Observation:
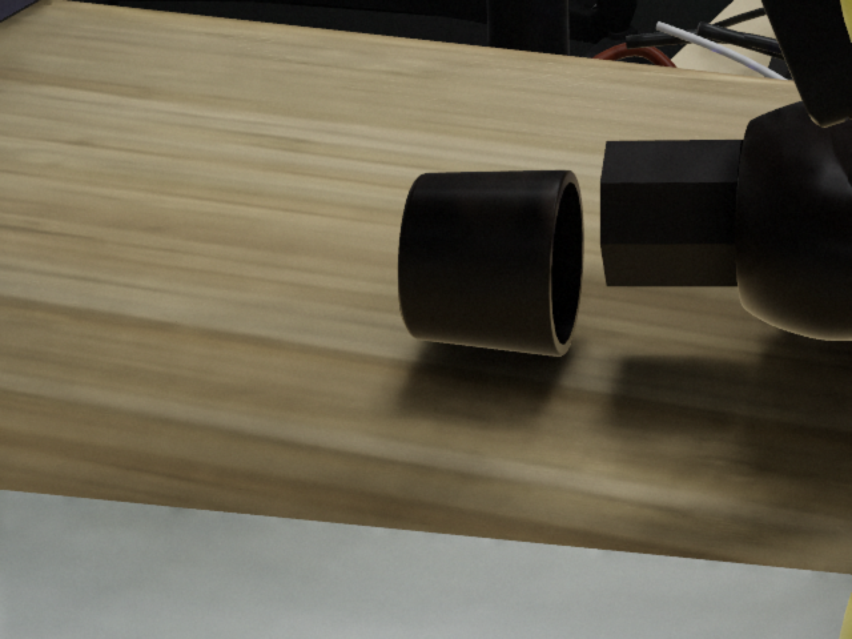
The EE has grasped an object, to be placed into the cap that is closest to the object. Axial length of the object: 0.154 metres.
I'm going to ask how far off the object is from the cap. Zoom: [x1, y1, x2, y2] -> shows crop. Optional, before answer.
[352, 0, 852, 500]
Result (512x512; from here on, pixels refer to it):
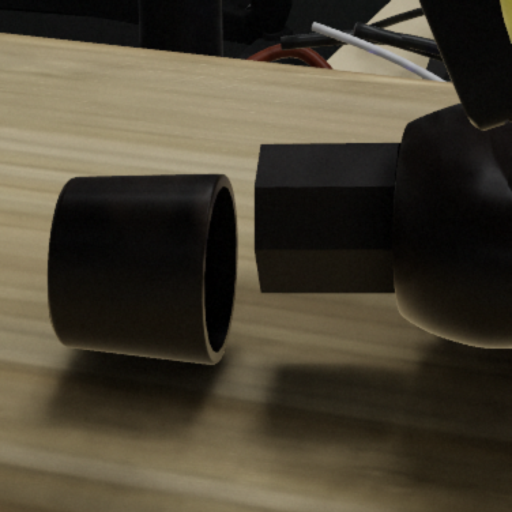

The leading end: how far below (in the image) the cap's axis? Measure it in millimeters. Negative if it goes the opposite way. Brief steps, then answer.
Leading end at [265, 218], cap at [220, 269]
Gap along the axis ≈ 7.0 mm
Pushed straight in, it lands at [223, 216]
Its miss has a component of 53.0 px up in the image
Scale that way ≈ 6.08 px/mm
Offset = 53.0 / 6.08 = 8.7 mm
Answer: -8.7

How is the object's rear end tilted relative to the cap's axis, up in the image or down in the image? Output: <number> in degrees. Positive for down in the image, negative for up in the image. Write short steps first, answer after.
Leading end at [265, 218]
30 mm back along its center line: [448, 217]
If it were straight, that would be at [448, 227]
The difference has a component of 9.3 px up in the image
At about 6.18 px/mm, that's 9.3 / 6.18 = 1.5 mm
Its rear end leans asin(1.5 / 30) = 3° that way, so its leading end points down in the image
Answer: -3

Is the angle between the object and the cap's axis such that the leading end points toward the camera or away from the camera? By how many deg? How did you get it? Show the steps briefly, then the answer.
If it were straight, the object would be seen about 80° from end-on
It's seen about 82° from end-on
Its rear end leans 82 - 80 = 2° away from the camera, so its leading end points toward the camera
Answer: 2 degrees toward
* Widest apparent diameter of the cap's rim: 166 px
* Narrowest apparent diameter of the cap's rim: 31 px
